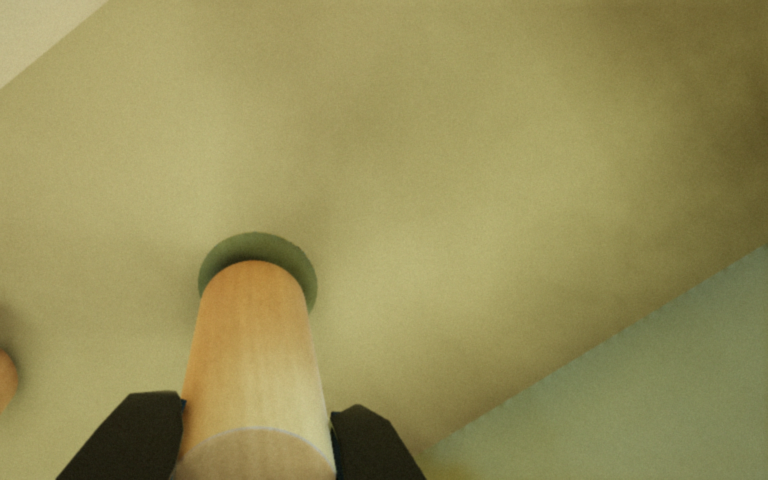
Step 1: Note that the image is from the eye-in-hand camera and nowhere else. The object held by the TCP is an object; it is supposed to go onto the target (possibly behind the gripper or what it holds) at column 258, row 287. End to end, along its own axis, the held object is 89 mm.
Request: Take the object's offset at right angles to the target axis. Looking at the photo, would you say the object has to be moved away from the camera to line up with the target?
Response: No
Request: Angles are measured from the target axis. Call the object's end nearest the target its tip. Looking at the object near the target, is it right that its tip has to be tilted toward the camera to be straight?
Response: Yes
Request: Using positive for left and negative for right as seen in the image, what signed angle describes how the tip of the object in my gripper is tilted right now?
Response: 4.6°
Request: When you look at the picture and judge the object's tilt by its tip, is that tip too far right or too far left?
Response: The tip is too far left.
